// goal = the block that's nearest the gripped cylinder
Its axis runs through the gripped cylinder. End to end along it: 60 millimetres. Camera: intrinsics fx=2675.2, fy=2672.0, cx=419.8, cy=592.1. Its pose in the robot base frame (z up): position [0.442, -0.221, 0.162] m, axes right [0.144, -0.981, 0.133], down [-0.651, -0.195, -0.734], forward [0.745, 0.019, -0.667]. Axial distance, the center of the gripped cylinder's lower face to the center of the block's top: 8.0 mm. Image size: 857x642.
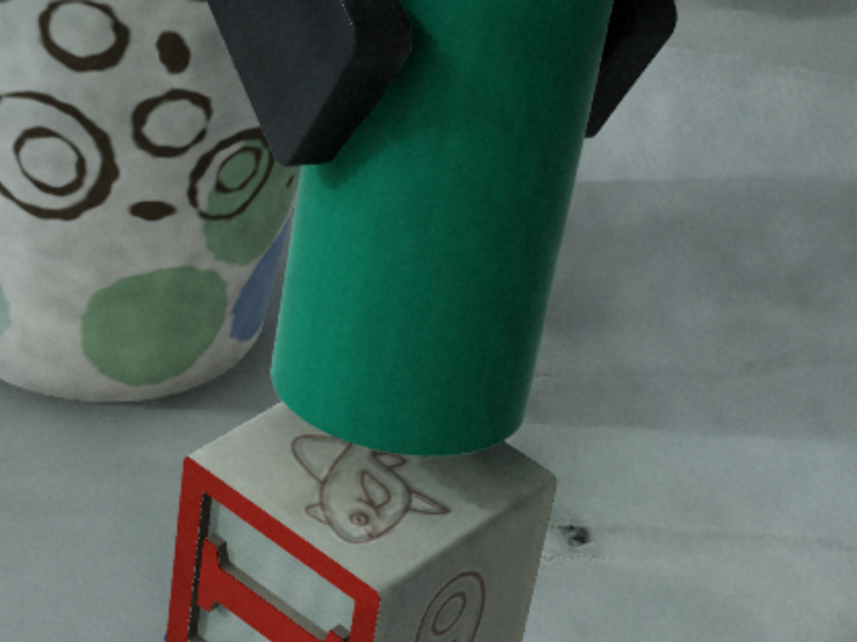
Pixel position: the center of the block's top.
(373, 464)
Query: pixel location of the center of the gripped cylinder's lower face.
(398, 393)
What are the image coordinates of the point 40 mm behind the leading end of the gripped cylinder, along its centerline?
(454, 50)
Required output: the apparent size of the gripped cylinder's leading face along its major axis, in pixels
259 px
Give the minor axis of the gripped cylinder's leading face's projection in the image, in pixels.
120 px
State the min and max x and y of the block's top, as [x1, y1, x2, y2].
[181, 348, 560, 593]
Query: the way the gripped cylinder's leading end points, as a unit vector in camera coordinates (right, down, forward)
[-0.15, 0.84, 0.52]
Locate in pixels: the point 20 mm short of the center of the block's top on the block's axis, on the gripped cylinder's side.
(395, 321)
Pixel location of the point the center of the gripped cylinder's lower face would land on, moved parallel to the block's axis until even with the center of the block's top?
(389, 448)
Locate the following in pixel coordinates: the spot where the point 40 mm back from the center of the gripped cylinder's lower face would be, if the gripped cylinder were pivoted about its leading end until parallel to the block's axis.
(448, 81)
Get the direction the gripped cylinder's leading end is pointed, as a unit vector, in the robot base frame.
[-0.18, -0.01, -0.98]
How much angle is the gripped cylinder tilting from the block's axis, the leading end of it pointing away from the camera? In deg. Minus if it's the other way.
-10.2
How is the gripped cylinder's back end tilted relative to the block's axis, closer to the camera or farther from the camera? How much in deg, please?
farther, 10.2 degrees
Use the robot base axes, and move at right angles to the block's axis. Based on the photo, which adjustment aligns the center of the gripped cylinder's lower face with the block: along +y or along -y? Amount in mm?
+y, 1.3 mm
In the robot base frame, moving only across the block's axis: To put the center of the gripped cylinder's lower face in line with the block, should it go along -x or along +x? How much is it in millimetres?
-x, 3.3 mm
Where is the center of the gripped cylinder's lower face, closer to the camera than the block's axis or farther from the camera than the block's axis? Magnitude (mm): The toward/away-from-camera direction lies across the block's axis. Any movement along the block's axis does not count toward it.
farther, 3.2 mm
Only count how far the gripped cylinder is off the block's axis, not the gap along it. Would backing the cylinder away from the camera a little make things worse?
Yes
